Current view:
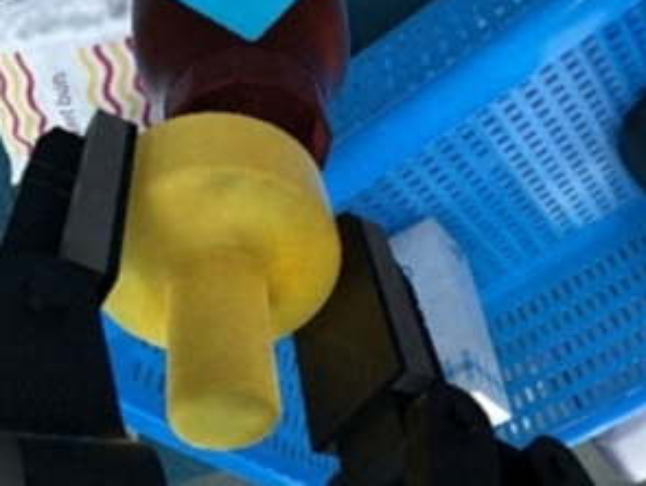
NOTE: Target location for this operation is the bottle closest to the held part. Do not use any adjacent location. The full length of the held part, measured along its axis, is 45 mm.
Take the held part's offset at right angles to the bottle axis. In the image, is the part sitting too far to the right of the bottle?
No
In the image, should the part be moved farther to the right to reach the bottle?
Yes
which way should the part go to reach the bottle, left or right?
right
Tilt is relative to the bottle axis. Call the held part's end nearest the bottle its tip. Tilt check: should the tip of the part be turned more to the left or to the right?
right
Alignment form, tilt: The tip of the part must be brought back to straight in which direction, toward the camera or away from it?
The tip must be brought back 6° toward the camera.
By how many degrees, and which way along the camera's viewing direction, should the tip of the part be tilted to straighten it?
6° toward the camera
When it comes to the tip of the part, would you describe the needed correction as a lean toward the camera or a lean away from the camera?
Toward
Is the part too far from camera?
No
